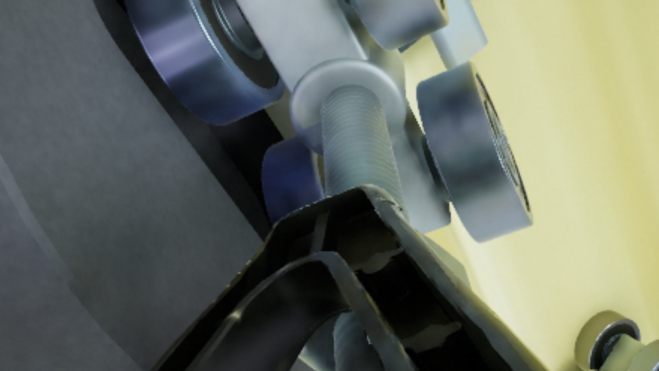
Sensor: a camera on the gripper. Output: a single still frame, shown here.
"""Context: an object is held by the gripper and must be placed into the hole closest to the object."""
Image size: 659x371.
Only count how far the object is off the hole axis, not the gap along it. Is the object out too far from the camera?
Yes
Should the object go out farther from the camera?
No
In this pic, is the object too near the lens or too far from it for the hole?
Too far
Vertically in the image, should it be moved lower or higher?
Higher
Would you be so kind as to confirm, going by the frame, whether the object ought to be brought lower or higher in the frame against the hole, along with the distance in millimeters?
Higher, 5 mm
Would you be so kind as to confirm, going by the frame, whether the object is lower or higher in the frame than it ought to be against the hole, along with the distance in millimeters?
Lower, 5 mm
